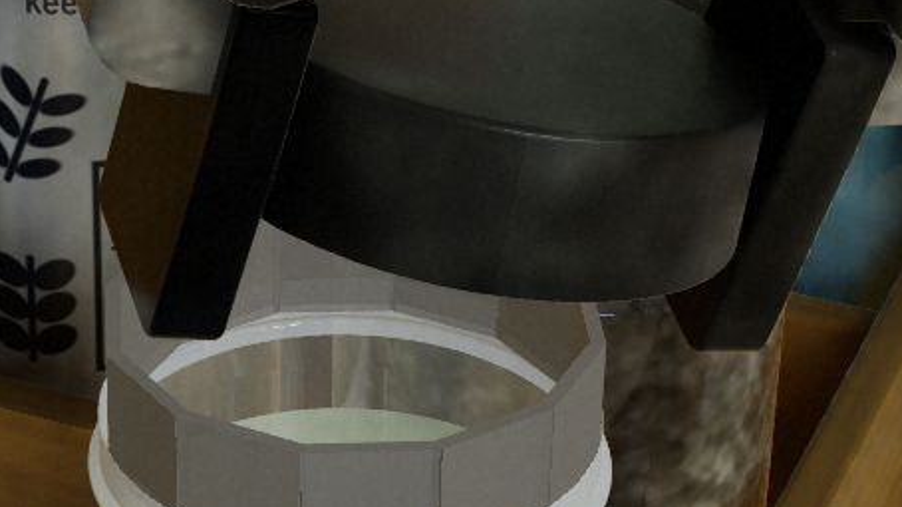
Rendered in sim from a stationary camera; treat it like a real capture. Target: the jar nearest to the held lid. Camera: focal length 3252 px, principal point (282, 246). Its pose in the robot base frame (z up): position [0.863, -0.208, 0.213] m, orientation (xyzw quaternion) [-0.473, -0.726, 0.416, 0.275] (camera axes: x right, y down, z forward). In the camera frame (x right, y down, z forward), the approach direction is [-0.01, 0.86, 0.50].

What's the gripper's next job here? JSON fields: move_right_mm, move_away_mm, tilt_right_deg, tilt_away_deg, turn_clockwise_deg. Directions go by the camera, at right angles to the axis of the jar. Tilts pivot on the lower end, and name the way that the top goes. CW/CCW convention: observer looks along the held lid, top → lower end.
{"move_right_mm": -9.7, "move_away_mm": -14.9, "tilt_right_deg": -9, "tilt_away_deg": -8, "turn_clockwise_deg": 0}
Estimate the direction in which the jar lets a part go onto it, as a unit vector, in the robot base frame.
[0.00, 0.00, -1.00]
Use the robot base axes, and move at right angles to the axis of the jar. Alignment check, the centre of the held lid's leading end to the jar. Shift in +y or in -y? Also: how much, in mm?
4 mm -y
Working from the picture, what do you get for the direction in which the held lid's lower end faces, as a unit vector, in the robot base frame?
[0.18, -0.10, -0.98]
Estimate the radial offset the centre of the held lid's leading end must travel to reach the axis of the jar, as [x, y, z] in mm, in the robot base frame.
[17.4, -3.8, 0.0]
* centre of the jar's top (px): (352, 314)
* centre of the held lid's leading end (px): (463, 183)
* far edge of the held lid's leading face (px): (457, 88)
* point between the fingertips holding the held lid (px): (427, 303)
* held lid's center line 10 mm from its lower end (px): (485, 83)
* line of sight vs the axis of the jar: 58.7 degrees
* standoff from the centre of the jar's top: 5 mm
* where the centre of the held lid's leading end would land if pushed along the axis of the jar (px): (461, 234)
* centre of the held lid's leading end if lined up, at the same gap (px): (353, 262)
